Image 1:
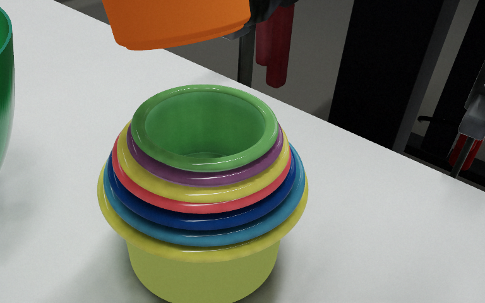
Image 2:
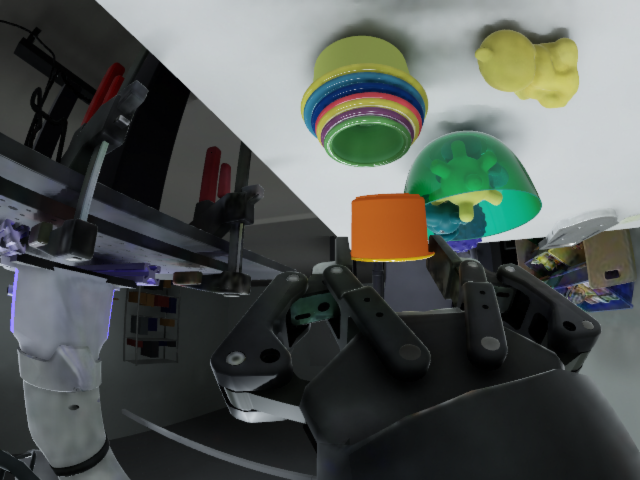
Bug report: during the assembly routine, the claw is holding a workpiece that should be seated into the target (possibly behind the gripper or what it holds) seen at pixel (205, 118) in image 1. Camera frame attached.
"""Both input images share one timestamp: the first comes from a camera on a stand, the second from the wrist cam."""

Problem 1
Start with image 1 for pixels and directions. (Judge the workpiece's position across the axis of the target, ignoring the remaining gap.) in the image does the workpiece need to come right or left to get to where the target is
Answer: right
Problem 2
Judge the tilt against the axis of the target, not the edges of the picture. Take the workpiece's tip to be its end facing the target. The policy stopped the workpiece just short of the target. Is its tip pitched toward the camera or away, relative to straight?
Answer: Its tip is pitched toward the camera.
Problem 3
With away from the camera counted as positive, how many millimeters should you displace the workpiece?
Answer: 6 mm
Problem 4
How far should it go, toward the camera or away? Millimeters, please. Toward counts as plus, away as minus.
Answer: -6 mm
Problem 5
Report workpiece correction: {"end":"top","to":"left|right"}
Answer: {"end":"top","to":"right"}
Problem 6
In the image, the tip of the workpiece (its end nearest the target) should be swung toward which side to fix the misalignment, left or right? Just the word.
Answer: left
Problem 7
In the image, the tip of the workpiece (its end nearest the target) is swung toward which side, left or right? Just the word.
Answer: right
